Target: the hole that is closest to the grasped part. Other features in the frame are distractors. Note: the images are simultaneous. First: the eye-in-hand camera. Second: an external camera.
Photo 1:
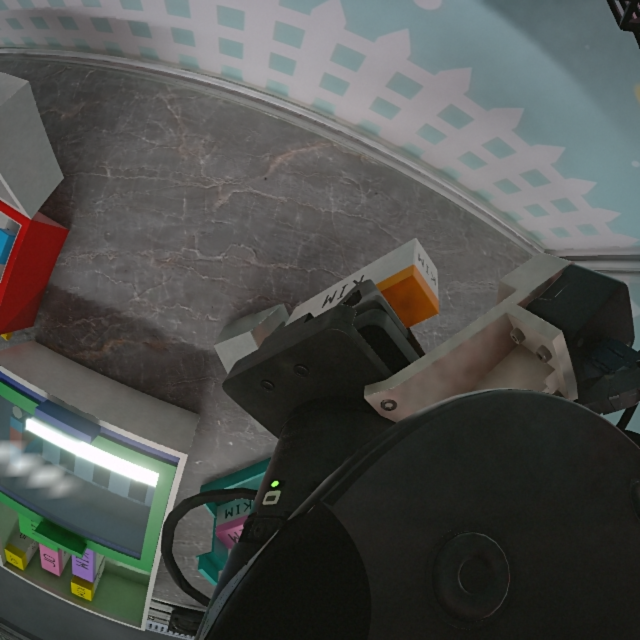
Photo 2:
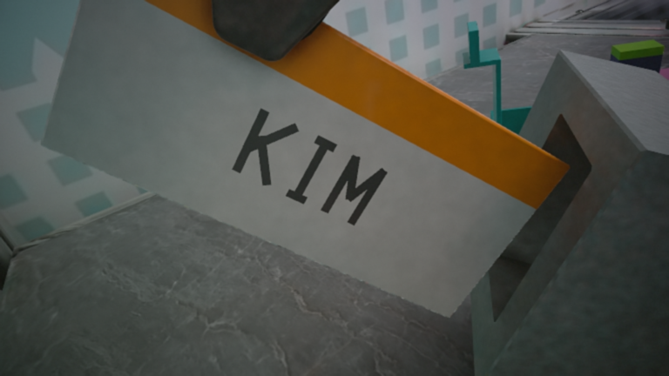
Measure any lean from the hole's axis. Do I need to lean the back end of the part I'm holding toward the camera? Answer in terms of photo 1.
No.
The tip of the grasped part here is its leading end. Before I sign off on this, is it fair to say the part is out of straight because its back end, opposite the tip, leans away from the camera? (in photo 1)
No
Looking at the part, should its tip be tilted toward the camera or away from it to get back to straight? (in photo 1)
toward
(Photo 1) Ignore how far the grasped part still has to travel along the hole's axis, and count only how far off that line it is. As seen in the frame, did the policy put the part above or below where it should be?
Above
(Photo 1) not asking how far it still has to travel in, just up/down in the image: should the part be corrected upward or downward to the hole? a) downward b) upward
a
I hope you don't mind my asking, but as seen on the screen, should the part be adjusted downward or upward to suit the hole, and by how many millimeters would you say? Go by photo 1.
Downward, 3.2 mm
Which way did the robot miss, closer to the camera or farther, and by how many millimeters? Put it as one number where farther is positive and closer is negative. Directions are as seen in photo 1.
+3.1 mm
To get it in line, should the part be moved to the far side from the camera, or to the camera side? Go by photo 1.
To the camera side, 3.1 mm.
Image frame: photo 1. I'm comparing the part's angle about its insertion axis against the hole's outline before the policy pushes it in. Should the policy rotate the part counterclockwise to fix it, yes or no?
No.
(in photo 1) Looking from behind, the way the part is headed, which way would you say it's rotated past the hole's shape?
Counterclockwise.
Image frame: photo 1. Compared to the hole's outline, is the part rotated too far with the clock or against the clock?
against
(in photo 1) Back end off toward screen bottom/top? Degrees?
Toward screen top, 5.3°
